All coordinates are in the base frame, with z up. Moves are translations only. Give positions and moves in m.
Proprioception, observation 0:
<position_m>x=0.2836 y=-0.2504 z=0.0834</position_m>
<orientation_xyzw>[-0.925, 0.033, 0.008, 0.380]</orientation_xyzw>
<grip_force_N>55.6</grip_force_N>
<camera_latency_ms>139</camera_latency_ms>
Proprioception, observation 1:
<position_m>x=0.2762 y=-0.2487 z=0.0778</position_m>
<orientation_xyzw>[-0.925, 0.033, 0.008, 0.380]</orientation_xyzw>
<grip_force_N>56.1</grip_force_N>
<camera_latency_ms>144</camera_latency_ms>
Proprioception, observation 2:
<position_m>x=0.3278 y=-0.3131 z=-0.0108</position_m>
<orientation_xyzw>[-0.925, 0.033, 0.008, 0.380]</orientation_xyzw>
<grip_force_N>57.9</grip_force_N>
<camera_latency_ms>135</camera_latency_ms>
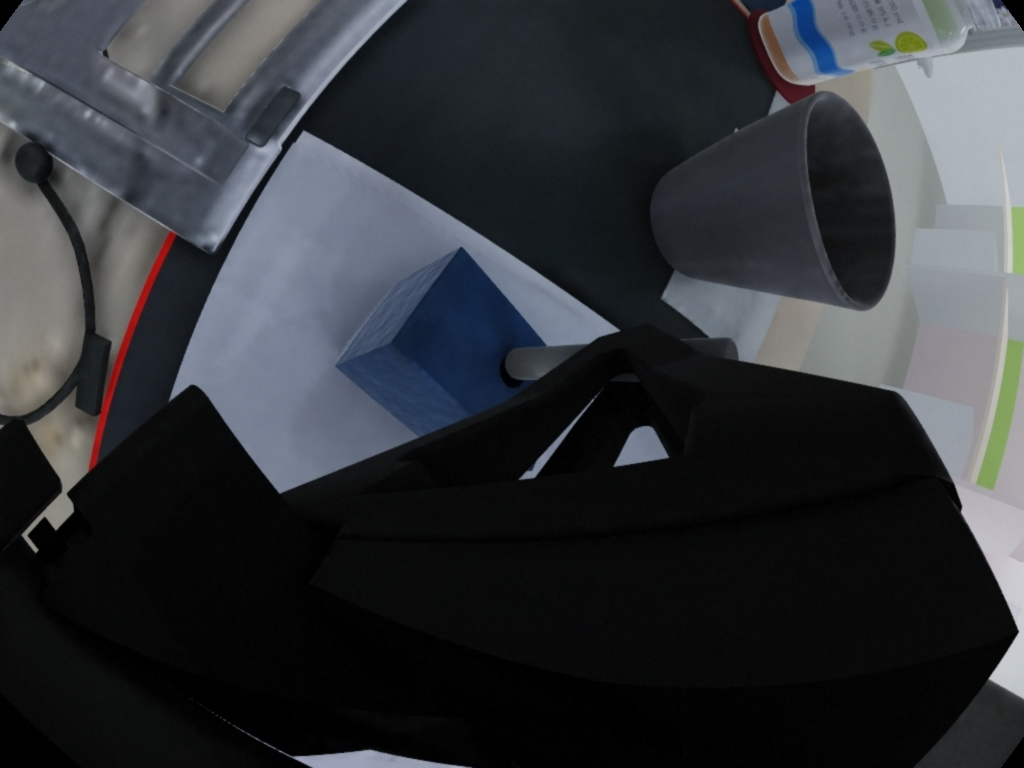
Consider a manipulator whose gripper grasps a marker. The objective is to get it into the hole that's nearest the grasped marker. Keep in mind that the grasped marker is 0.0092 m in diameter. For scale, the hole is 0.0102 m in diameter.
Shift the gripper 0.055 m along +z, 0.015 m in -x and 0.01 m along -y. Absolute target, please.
x=0.3128 y=-0.3231 z=0.0442
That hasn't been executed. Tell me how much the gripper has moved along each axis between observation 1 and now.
x=0.0516 y=-0.0644 z=-0.0886
